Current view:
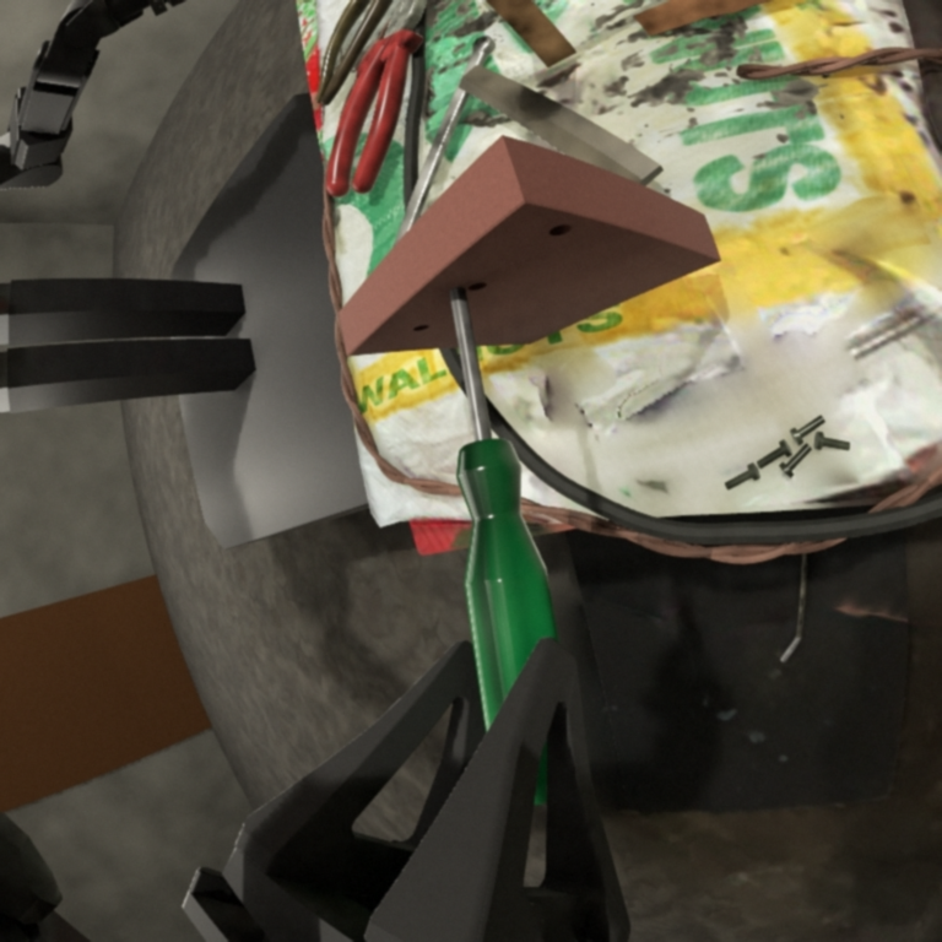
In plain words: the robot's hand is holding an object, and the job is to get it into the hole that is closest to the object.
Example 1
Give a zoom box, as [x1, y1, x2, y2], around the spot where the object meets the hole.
[400, 270, 530, 400]
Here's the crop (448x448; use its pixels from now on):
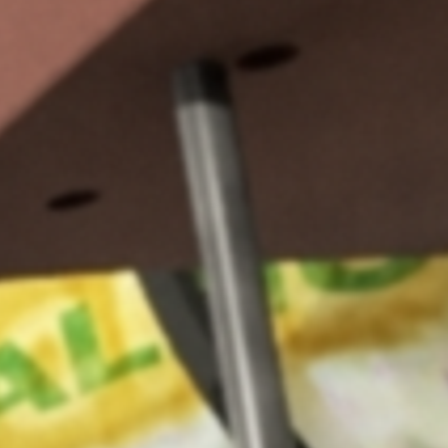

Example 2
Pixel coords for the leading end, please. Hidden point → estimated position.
(198, 70)

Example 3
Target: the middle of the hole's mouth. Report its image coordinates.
(267, 57)

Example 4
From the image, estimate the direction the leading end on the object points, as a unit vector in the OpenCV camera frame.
[-0.16, -0.97, 0.16]

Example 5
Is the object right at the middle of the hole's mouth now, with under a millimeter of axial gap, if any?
Yes

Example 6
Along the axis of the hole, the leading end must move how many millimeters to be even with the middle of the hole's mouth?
0 mm

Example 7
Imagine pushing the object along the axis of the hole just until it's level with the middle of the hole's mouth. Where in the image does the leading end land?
(197, 65)

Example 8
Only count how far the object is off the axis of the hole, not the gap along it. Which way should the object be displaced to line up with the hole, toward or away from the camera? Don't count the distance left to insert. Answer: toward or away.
away

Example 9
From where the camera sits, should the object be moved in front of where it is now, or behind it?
behind

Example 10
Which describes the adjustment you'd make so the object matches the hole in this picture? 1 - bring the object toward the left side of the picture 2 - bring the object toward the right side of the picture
2

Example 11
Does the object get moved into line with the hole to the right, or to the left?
right

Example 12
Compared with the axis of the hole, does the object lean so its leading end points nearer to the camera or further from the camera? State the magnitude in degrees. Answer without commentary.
11 degrees further

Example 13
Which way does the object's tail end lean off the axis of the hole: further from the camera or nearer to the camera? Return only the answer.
Nearer
